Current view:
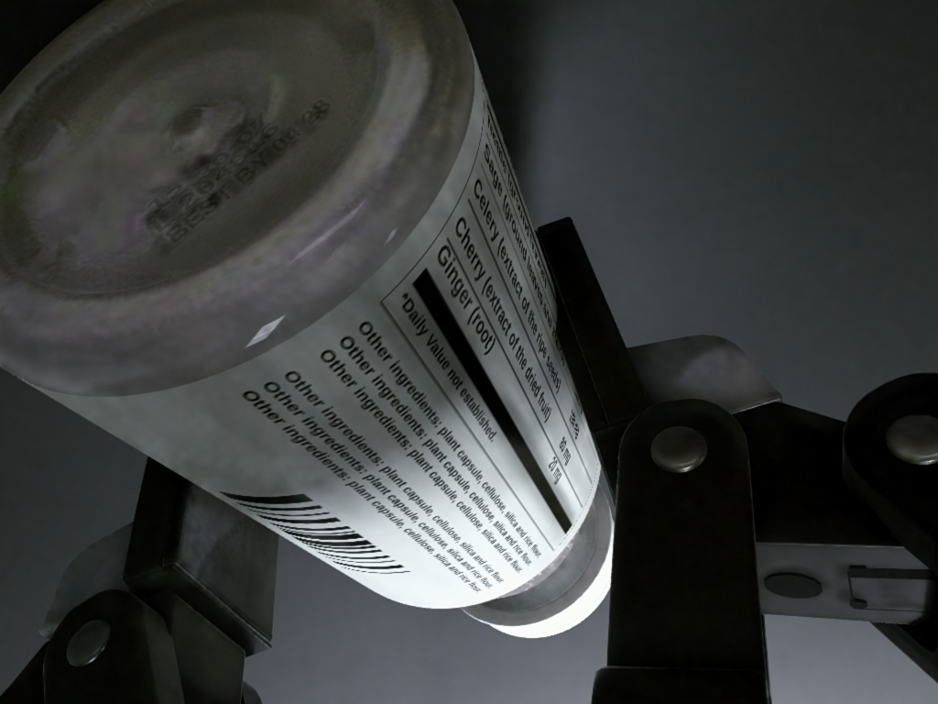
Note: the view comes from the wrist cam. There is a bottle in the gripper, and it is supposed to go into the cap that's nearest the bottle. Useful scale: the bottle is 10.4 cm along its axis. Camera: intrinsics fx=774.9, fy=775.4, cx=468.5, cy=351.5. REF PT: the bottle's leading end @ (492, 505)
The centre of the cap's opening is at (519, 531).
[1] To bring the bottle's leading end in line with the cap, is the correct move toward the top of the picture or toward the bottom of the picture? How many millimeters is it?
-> 4.6 mm up
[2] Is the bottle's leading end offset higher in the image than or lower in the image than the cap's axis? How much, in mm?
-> 4.6 mm lower
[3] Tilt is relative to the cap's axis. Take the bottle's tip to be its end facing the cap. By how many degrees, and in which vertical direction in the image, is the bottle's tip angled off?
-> 7° up
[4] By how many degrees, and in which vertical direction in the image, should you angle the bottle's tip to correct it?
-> 7° down
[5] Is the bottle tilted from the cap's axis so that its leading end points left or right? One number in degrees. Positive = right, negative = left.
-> -6
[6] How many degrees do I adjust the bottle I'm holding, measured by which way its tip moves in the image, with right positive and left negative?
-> 6°
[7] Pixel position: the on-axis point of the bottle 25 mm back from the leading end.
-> (455, 458)
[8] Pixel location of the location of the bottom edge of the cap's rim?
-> (522, 612)
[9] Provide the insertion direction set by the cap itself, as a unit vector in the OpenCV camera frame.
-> [0.37, 0.57, 0.73]
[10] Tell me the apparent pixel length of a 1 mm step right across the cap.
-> 4.4
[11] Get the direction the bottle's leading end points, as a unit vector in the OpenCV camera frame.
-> [0.28, 0.48, 0.83]
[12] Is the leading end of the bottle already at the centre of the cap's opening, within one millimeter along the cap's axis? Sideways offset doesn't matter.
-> No
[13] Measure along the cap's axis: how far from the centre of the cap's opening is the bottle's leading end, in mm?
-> 22.8 mm
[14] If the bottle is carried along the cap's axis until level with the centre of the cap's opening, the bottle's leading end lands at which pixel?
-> (529, 550)
